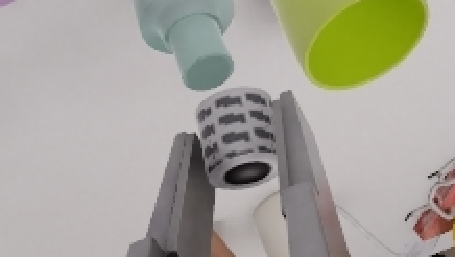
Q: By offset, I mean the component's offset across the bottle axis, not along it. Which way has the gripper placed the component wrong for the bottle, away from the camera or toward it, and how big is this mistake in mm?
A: Away from the camera, 1.9 mm.

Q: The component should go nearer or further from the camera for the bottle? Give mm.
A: Nearer, 1.9 mm.

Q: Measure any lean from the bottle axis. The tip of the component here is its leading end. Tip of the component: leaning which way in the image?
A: Right

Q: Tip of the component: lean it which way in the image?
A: Left

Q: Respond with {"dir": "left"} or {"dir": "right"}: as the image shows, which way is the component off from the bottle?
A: {"dir": "right"}

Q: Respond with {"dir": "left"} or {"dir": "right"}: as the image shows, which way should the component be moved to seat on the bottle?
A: {"dir": "left"}

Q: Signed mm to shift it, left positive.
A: 3.6 mm

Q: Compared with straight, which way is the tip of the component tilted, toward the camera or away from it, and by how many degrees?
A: Toward the camera, 3°

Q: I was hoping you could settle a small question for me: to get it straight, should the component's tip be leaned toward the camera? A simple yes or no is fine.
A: No
